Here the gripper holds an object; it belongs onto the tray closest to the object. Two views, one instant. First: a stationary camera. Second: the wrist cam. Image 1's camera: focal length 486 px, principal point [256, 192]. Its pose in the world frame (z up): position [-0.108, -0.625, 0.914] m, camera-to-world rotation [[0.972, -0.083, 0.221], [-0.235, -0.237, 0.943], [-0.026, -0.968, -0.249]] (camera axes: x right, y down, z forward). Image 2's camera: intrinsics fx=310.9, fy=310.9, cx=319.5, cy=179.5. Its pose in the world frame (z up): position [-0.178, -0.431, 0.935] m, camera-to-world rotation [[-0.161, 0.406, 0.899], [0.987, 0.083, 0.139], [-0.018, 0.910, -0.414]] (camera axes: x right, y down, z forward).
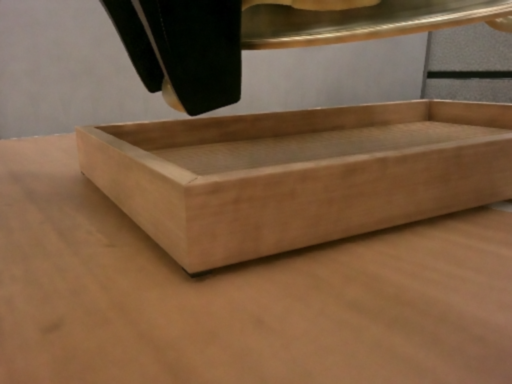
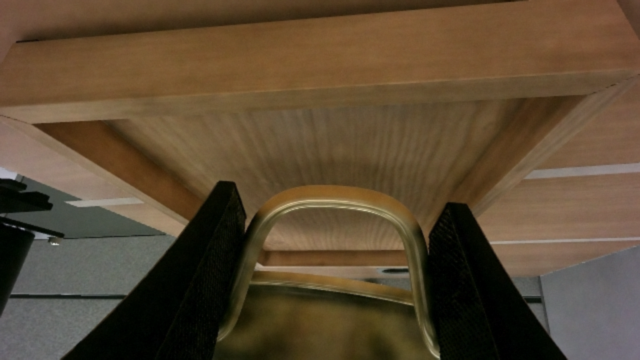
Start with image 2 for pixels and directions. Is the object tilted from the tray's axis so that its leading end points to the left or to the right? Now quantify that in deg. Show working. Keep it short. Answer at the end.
Leading end at [327, 278]
30 mm back along its center line: [322, 335]
If it were straight, that would be at [327, 336]
The difference has a component of 5.1 px to the left
At about 1.89 px/mm, that's 5.1 / 1.89 = 2.7 mm
Its tail end leans asin(2.7 / 30) = 5° that way, so its leading end points to the right
Answer: 5 degrees right
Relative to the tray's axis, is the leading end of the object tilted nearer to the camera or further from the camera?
further
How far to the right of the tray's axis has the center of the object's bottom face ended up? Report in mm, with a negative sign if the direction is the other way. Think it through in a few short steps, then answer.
Leading end at [327, 278], tray at [325, 234]
Gap along the axis ≈ 25.7 mm
Pushed straight on, it lands at [328, 234]
Its miss has a component of 2.4 px to the right
Scale that way ≈ 1.64 px/mm
Offset = 2.4 / 1.64 = 1.5 mm
Answer: 1.5
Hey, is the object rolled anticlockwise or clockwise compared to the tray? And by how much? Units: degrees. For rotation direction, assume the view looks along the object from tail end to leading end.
8 degrees clockwise
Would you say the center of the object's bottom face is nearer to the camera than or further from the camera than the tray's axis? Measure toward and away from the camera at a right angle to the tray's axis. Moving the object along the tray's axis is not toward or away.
further
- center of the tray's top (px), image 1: [368, 119]
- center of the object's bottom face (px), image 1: [371, 67]
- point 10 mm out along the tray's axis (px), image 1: [369, 99]
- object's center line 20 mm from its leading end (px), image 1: [368, 25]
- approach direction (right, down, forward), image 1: [0.03, 0.97, 0.25]
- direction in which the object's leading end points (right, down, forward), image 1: [0.14, 0.91, 0.39]
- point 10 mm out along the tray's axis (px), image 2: [325, 250]
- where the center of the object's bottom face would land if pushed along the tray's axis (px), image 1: [369, 119]
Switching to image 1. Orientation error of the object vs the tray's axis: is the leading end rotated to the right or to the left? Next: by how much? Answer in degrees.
5 degrees right
